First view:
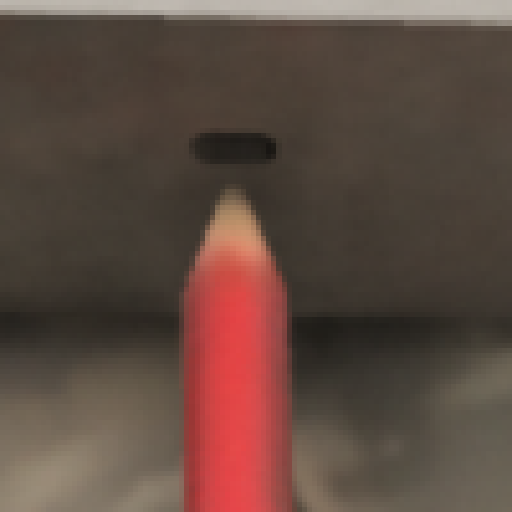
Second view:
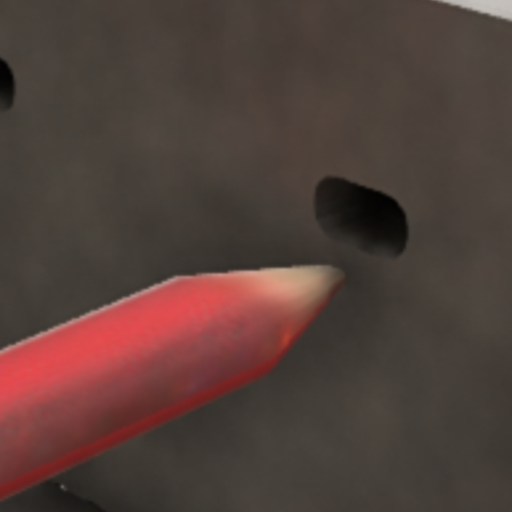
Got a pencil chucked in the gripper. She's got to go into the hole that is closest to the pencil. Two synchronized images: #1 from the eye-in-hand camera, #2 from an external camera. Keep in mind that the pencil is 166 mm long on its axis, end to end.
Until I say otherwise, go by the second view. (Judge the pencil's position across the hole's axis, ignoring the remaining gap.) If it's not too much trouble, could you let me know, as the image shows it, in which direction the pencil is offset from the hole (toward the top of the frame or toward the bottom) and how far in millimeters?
Toward the bottom of the frame, 3.9 mm

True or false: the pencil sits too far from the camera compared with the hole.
True

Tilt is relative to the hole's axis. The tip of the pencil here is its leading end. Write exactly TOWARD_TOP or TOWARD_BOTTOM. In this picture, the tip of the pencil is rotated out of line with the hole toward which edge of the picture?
TOWARD_TOP

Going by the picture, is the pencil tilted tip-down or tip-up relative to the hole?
tip-up
